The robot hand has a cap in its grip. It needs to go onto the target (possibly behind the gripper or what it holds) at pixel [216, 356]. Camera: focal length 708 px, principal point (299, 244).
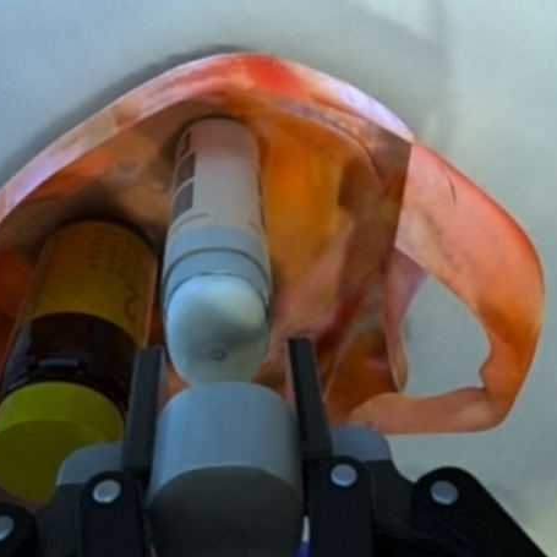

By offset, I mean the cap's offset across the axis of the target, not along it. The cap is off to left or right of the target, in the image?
Right

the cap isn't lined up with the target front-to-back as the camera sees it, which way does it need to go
back, away from the camera
